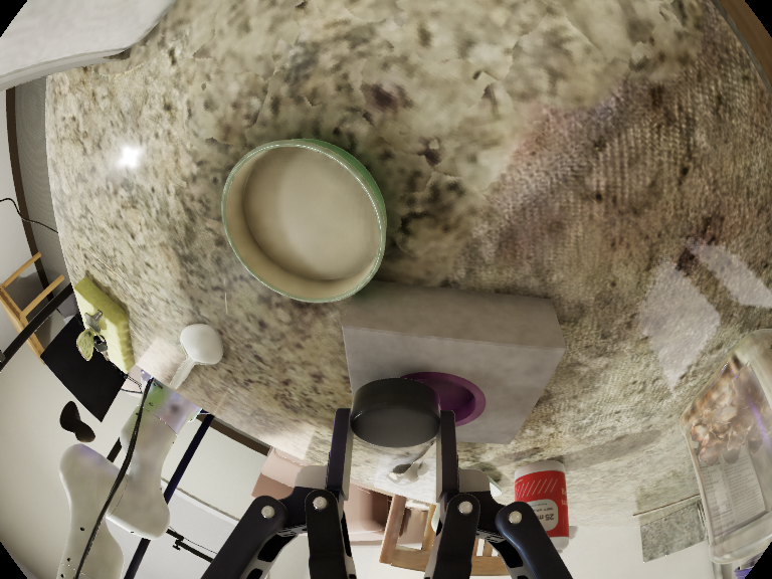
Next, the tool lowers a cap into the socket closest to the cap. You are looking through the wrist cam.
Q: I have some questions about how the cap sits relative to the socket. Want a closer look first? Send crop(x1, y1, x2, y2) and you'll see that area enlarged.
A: crop(270, 290, 530, 550)
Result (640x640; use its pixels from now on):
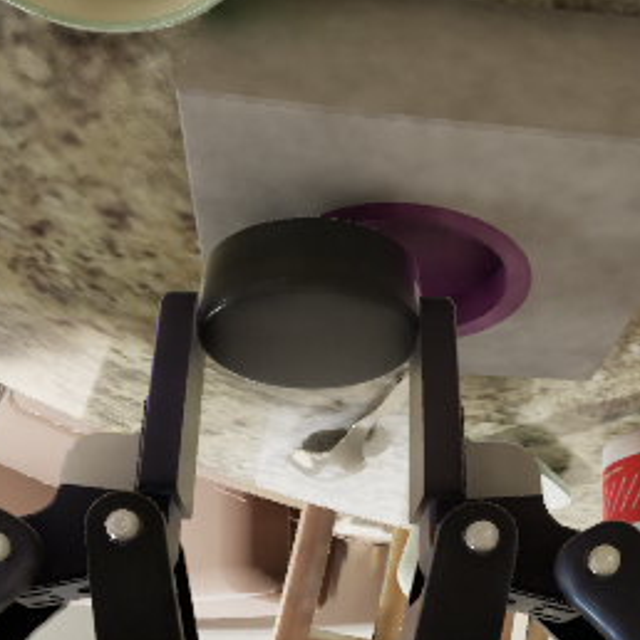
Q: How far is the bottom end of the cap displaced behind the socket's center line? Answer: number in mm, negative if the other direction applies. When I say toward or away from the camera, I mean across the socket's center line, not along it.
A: -8.4
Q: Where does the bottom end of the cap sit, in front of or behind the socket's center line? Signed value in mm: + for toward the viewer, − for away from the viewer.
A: 8.4
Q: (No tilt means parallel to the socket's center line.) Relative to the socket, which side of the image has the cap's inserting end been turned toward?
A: Left
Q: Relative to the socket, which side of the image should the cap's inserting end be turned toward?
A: Right
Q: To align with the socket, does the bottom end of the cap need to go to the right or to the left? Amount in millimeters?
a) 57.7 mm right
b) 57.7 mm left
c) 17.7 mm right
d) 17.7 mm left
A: c
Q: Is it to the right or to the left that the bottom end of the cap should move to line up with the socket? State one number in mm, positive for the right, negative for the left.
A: 17.7
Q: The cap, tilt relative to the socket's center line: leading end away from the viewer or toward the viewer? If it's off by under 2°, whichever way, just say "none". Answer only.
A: none
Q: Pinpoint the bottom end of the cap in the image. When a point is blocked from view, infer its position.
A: (310, 279)
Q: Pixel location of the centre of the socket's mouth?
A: (403, 281)
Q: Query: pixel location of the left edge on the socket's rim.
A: (301, 266)
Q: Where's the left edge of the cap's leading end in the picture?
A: (203, 274)
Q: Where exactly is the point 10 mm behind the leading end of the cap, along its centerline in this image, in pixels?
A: (309, 325)
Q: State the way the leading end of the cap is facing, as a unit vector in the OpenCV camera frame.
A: [0.04, -0.59, 0.81]
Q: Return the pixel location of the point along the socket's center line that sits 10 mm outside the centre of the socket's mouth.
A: (398, 323)
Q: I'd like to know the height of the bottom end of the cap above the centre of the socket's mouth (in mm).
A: 8.1 mm
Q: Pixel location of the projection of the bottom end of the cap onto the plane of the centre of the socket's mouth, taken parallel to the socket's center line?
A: (317, 245)
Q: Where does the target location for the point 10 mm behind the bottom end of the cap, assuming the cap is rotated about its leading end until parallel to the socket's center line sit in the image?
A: (301, 325)
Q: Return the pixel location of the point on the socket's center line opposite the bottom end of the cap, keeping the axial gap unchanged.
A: (399, 315)
